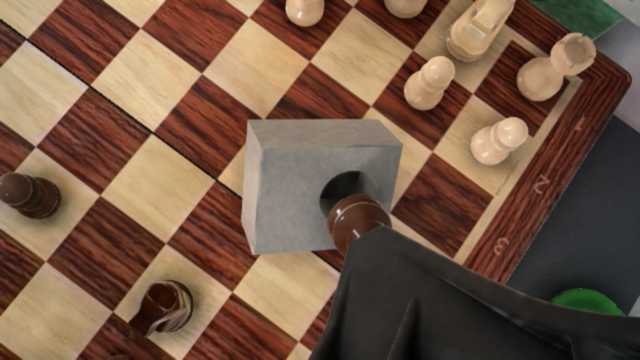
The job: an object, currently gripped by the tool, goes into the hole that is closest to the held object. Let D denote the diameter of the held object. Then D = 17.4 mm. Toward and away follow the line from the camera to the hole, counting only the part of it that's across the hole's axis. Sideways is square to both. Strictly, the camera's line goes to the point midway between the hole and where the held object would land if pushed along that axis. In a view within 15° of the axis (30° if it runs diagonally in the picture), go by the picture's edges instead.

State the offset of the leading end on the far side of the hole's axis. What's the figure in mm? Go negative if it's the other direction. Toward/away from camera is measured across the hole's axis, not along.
0.5

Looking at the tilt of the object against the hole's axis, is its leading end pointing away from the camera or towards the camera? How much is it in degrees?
Away, 6.1 deg

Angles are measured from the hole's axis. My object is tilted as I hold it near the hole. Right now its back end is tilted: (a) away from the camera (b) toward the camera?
b
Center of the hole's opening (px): (348, 198)
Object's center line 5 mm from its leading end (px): (360, 228)
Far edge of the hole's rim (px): (362, 218)
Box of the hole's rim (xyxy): [319, 170, 377, 224]
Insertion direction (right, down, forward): [-0.29, -0.47, 0.84]
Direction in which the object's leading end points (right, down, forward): [-0.23, -0.39, 0.89]
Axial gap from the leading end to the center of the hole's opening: 10.5 mm
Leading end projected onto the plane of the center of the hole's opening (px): (344, 202)
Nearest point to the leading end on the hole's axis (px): (360, 216)
